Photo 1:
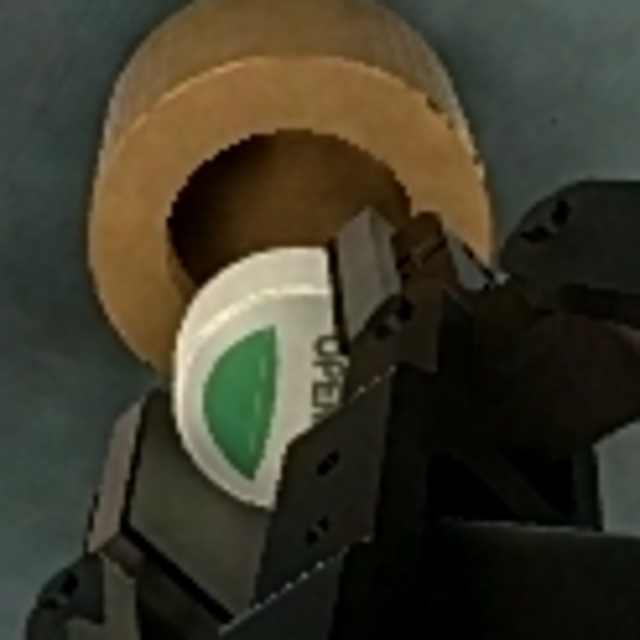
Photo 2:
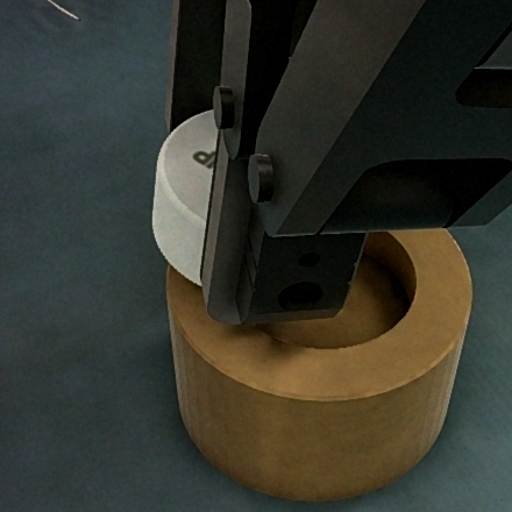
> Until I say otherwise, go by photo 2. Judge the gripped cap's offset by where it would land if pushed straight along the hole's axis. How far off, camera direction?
7 mm too far from the camera.
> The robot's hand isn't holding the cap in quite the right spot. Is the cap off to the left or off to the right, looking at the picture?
It's off to the left.
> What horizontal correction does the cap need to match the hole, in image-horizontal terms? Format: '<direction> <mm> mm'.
right 13 mm
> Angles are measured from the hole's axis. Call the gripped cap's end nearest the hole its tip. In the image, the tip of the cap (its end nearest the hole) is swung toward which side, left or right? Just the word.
left
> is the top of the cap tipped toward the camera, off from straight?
yes
